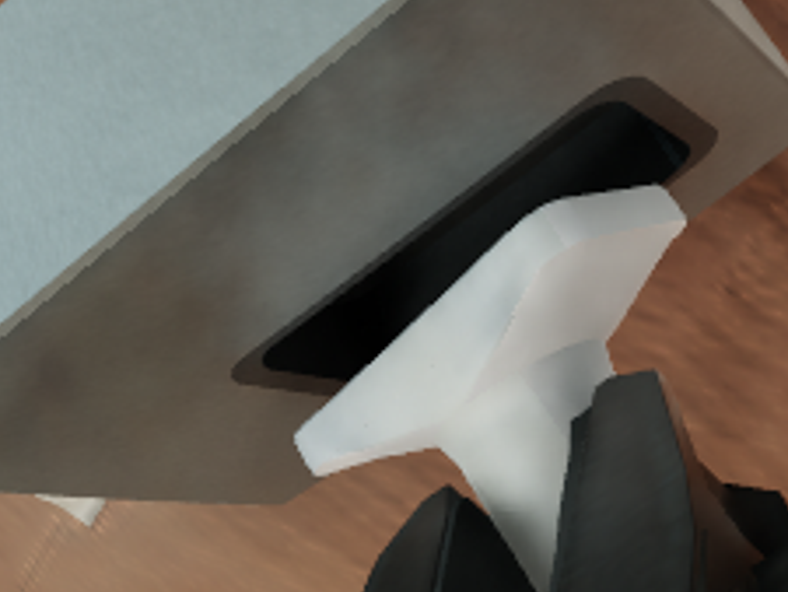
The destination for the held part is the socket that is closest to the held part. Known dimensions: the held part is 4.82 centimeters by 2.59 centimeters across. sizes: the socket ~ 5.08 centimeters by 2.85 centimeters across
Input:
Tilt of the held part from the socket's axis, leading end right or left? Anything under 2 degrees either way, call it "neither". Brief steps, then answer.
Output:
Leading end at (472, 317)
10 mm back along its center line: (519, 391)
If it were straight, that would be at (513, 392)
The difference has a component of 5.5 px right
At about 9.16 px/mm, that's 5.5 / 9.16 = 0.6 mm
Its rear end leans asin(0.6 / 10) = 3° that way, so its leading end points left
Answer: left

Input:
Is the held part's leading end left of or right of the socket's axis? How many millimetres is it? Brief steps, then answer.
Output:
Leading end at (472, 317), socket at (481, 258)
Gap along the axis ≈ 5.6 mm
Pushed straight in, it lands at (450, 277)
Its miss has a component of 35.3 px left
Scale that way ≈ 8.82 px/mm
Offset = 35.3 / 8.82 = 4.0 mm
Answer: left, 4.0 mm

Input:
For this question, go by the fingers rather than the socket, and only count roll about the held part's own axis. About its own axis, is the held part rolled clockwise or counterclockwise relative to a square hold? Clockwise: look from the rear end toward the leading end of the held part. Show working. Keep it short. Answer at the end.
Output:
Across its leading end, its midline runs from (355, 423) to (612, 187)
Square in the fingers, that would run from (328, 429) to (634, 186)
So it's rolled about 12° counterclockwise
Answer: counterclockwise

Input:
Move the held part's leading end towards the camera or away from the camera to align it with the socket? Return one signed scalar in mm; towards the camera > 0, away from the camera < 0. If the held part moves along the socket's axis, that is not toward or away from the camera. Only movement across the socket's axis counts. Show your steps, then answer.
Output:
Leading end at (472, 317), socket at (481, 258)
Gap along the axis ≈ 5.6 mm
Pushed straight in, it lands at (450, 277)
Its miss has a component of 1.7 px away from the camera
Scale that way ≈ 3.37 px/mm
Offset = 1.7 / 3.37 = 0.5 mm
Answer: 0.5

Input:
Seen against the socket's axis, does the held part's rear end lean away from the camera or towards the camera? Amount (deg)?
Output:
away, 6 degrees

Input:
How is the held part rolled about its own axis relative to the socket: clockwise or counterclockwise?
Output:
counterclockwise

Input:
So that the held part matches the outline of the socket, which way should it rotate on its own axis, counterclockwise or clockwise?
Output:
clockwise
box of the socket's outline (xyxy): [245, 90, 701, 386]
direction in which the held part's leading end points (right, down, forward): [-0.51, -0.74, 0.44]
